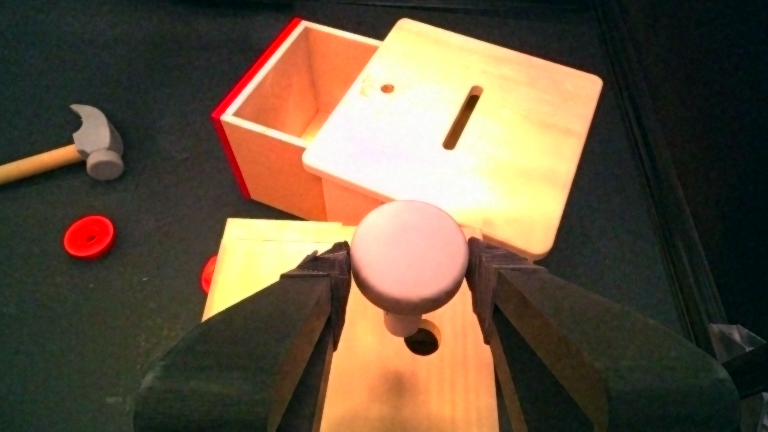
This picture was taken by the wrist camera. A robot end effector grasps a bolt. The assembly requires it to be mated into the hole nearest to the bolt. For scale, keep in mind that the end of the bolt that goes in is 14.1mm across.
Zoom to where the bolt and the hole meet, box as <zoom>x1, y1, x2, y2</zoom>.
<zoom>300, 200, 490, 390</zoom>
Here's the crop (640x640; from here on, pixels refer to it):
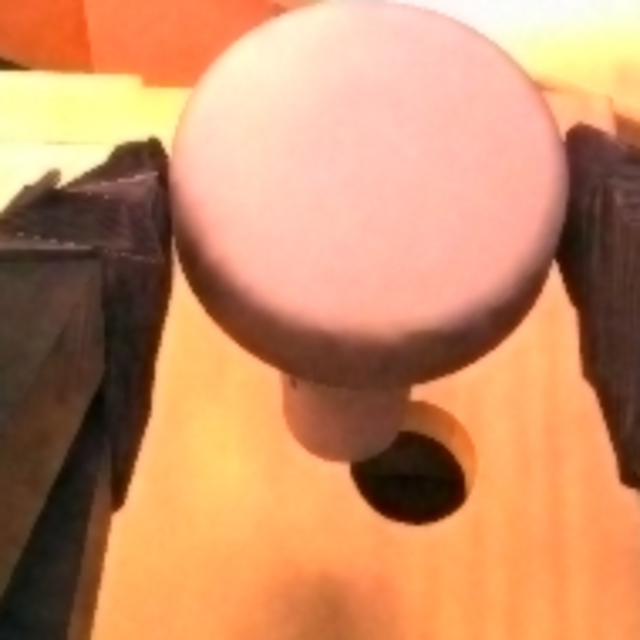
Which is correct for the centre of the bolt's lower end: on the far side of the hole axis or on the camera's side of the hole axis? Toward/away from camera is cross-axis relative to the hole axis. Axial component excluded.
Camera's side
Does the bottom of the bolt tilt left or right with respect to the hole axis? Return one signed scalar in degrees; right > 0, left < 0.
1
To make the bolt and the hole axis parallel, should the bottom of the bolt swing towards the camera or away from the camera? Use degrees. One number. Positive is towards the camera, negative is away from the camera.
-1
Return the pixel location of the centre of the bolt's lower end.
(343, 404)
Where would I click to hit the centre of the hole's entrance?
(413, 461)
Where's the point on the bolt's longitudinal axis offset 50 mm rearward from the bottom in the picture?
(366, 187)
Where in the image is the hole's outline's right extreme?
(477, 475)
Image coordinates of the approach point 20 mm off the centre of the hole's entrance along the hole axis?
(428, 404)
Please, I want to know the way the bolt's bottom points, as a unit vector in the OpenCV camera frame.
[-0.01, 0.55, 0.83]
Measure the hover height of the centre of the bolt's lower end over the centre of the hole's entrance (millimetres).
30.2 mm
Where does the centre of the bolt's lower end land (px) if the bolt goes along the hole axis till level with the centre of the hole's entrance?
(332, 490)
